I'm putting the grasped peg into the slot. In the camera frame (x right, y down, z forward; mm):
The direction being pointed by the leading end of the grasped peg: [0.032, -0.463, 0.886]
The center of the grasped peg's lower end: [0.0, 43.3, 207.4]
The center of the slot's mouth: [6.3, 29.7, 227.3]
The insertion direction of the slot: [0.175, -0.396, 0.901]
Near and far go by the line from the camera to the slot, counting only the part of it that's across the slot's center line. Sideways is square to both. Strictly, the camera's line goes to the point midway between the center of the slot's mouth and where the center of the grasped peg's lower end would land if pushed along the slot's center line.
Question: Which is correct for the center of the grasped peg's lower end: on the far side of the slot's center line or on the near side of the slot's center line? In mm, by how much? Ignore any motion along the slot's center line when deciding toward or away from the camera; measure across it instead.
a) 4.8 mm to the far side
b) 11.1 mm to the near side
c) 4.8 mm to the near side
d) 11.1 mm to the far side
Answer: a
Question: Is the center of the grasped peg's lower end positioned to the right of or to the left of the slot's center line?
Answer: left
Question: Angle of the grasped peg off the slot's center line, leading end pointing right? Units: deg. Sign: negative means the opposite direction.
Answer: -9
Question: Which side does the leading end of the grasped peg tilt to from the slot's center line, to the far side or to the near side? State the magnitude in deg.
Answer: near side, 2°
